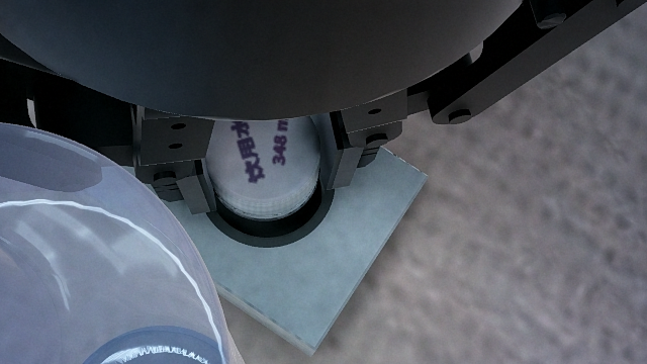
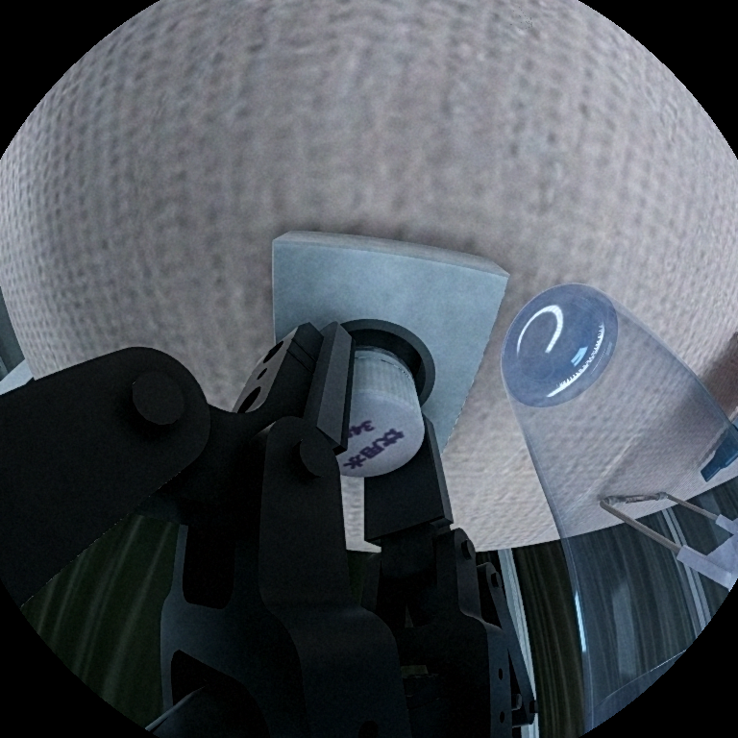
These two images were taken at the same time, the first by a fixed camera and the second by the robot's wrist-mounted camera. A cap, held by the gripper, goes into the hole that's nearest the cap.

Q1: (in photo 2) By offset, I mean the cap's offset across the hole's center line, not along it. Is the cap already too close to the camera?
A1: No
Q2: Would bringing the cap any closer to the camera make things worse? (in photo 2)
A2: No
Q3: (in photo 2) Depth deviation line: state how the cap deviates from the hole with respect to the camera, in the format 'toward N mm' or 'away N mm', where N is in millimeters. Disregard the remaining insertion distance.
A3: away 2.2 mm
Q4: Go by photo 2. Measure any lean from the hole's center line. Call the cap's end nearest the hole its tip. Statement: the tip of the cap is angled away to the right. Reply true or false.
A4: false
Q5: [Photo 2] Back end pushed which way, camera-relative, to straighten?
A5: Away from the camera.
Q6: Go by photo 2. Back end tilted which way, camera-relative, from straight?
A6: Toward the camera.
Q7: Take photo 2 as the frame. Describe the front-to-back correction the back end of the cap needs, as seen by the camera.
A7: Leaning away from the camera
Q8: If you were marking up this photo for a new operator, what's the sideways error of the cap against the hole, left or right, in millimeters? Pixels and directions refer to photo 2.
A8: Left, 2.1 mm
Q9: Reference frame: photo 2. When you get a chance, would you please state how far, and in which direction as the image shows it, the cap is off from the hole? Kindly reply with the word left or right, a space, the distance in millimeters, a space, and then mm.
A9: left 2.1 mm
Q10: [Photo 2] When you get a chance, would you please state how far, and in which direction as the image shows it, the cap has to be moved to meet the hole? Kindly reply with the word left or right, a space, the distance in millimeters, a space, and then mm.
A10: right 2.1 mm
